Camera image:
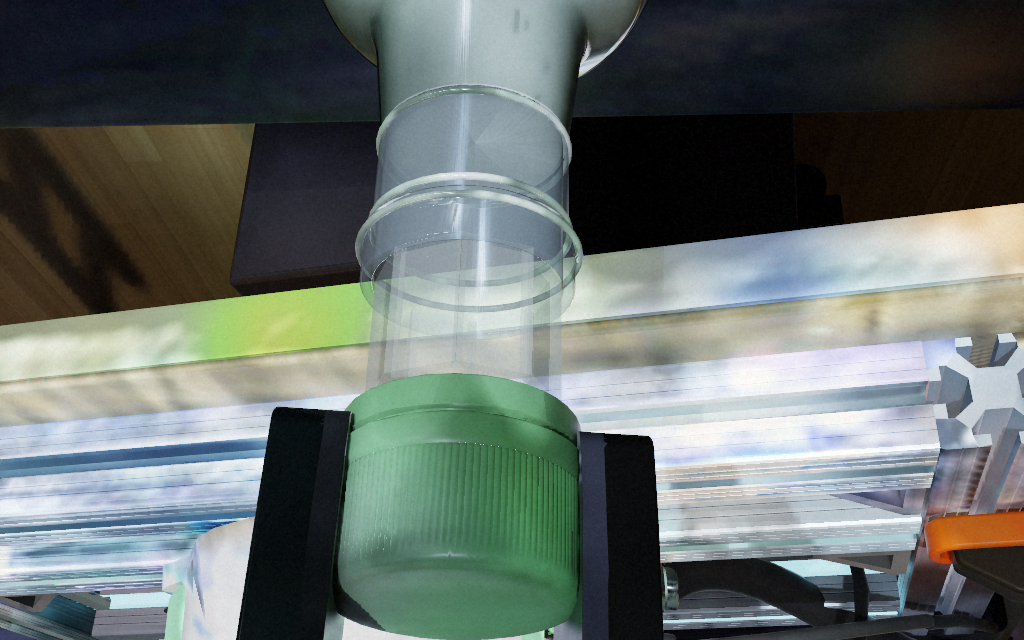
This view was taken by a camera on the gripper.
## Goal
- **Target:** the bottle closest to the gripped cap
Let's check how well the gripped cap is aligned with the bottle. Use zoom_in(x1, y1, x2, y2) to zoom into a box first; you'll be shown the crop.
zoom_in(290, 250, 680, 640)
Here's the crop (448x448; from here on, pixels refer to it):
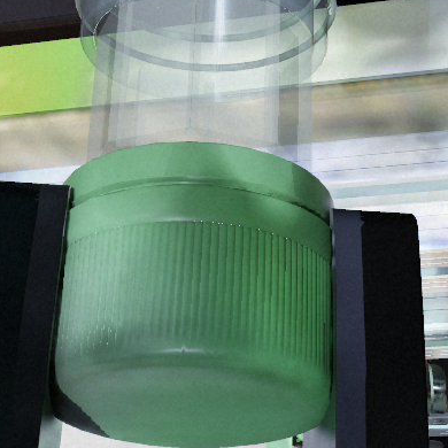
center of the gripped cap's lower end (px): (196, 207)
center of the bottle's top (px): (197, 176)
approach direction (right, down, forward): [0.02, -0.88, 0.47]
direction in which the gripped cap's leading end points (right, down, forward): [0.01, -0.85, 0.53]
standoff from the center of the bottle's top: 3 mm
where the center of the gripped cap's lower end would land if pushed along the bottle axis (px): (198, 177)
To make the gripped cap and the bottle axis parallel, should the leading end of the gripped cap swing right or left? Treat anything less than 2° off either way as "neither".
neither
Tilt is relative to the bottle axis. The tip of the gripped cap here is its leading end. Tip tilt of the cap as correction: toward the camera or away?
As correction, the tip should be tilted 4.1° toward the camera.
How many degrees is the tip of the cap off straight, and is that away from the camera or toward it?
4.1°, away from the camera
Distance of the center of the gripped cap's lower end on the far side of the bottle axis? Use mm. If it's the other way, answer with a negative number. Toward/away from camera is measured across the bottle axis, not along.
0
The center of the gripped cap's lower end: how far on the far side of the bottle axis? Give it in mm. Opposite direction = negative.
0
